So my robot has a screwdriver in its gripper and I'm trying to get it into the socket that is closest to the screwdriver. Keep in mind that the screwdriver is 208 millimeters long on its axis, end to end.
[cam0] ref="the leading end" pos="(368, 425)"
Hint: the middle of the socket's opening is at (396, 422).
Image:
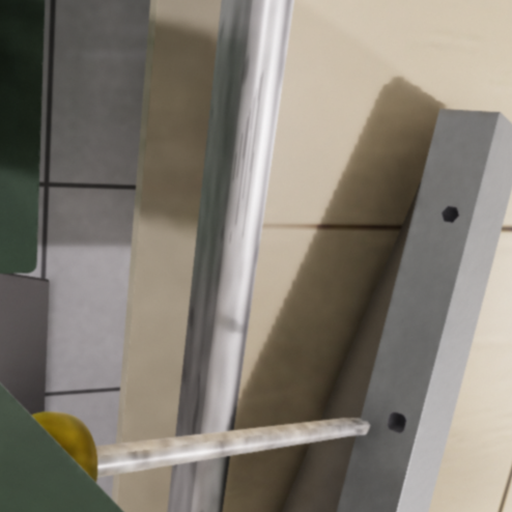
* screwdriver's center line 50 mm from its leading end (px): (285, 436)
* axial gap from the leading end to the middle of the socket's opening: 12 mm
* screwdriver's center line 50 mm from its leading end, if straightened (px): (283, 434)
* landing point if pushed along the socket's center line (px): (384, 424)
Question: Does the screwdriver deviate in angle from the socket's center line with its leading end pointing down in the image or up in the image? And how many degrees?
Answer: up, 0.7 deg
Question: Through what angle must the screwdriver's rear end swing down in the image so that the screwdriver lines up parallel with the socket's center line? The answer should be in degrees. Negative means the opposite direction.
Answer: -0.7
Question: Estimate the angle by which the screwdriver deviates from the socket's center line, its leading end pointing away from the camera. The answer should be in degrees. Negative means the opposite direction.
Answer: 0.7
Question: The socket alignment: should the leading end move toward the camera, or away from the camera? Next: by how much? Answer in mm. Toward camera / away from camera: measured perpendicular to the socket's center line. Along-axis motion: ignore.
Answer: toward, 5 mm
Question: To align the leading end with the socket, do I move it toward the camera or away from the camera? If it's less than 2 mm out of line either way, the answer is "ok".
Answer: toward
